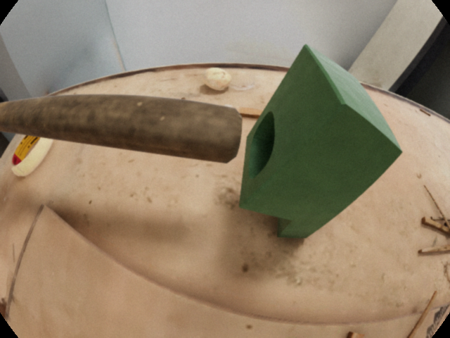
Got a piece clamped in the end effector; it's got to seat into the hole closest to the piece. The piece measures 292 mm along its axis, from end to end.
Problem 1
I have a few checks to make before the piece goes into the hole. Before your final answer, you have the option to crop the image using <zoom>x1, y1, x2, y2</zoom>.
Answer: <zoom>30, 10, 290, 270</zoom>
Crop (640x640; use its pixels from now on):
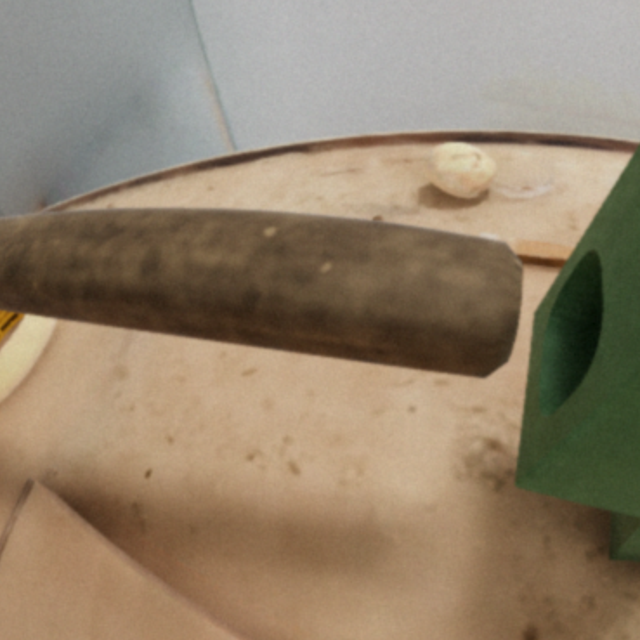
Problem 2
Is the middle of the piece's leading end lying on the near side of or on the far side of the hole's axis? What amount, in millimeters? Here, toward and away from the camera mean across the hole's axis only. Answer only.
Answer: far side, 0.4 mm
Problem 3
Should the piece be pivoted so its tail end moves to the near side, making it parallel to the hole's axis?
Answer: yes
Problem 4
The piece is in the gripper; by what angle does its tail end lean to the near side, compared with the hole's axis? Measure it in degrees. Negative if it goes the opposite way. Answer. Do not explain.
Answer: -4
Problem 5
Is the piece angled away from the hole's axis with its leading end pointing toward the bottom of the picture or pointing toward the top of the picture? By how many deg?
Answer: up, 10°
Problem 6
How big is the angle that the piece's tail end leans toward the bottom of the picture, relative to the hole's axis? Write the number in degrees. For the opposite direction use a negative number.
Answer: 10
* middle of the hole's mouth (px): (568, 329)
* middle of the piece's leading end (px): (514, 311)
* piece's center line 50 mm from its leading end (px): (242, 274)
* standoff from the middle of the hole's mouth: 10.2 mm
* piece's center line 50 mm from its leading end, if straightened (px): (243, 227)
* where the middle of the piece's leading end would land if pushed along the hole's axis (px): (567, 330)
